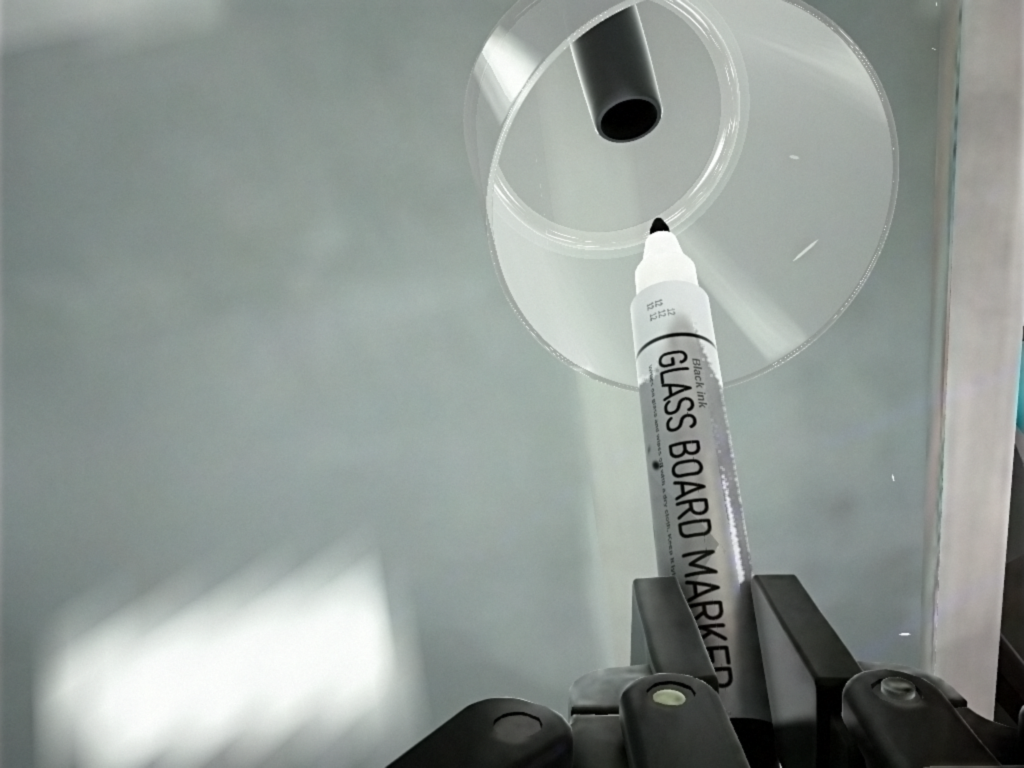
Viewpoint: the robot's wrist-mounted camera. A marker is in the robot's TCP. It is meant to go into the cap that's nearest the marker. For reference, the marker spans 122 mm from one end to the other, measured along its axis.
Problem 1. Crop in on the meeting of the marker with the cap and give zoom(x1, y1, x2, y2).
zoom(400, 50, 770, 420)
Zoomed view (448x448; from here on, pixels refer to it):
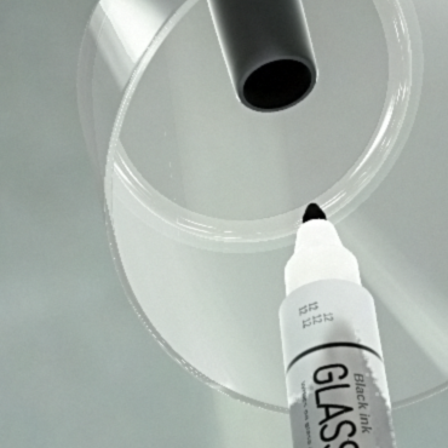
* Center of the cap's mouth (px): (277, 84)
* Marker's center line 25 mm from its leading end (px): (326, 313)
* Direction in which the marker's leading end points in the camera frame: [-0.01, -0.81, 0.58]
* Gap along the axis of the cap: 32 mm
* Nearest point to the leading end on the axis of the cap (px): (313, 215)
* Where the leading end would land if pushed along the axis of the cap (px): (275, 73)
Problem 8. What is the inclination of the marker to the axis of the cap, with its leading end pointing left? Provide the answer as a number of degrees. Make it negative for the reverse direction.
-6
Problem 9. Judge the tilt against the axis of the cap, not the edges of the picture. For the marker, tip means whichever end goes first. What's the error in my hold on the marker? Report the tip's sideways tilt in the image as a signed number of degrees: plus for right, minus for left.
6°
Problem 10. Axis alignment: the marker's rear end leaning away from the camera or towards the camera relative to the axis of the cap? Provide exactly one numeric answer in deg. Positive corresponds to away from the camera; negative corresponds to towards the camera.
-9
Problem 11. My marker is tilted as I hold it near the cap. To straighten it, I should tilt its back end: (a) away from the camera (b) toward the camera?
a
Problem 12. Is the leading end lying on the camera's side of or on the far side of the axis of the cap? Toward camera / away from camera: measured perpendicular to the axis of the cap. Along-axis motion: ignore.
Camera's side
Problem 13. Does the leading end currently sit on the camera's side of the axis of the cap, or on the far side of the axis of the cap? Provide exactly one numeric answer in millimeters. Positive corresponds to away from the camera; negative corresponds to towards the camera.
-3
